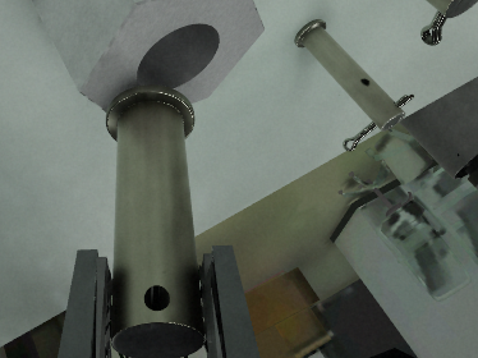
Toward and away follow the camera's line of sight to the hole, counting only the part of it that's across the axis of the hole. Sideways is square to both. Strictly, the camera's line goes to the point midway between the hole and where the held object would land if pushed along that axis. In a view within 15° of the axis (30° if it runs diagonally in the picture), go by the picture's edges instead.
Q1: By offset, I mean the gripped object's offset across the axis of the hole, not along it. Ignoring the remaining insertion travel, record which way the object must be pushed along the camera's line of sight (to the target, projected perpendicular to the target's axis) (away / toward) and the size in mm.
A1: Toward, 6 mm
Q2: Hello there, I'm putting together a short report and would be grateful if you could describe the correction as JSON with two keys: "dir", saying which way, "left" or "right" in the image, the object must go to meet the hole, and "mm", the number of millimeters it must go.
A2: {"dir": "right", "mm": 16}
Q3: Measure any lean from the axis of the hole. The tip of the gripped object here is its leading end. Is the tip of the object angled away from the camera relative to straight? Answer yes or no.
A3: yes
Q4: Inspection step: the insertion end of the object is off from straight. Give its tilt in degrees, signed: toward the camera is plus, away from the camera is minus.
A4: -20°
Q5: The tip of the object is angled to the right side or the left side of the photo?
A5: It is angled to the right side.
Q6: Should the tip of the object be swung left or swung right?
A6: It should be swung left.
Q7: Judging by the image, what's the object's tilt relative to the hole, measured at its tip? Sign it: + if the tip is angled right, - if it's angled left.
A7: 19°
